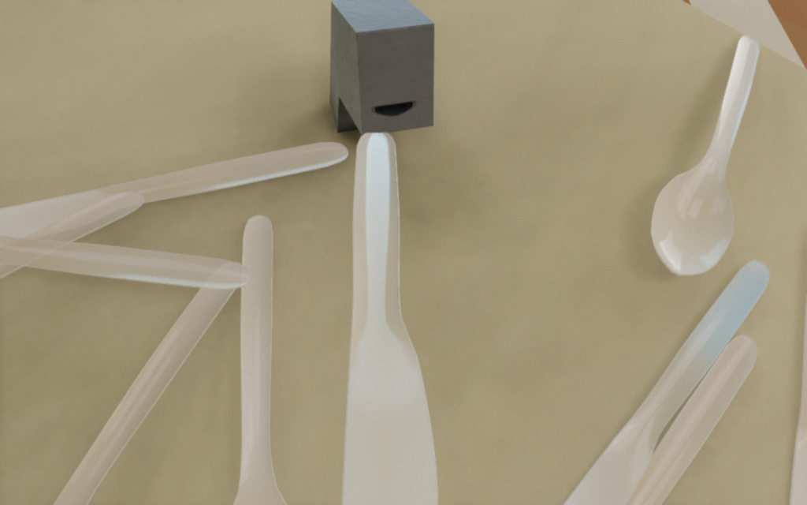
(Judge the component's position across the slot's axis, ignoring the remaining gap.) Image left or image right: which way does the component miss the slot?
Image left
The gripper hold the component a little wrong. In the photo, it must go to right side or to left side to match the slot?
Right side
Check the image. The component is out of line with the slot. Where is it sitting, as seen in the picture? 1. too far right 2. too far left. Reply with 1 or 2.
2
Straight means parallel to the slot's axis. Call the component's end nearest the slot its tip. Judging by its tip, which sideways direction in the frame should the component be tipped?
Left
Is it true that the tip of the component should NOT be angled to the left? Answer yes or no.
no
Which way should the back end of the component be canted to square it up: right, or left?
It should be canted right.
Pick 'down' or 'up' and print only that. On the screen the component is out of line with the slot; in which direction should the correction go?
up
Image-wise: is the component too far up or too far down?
Too far down
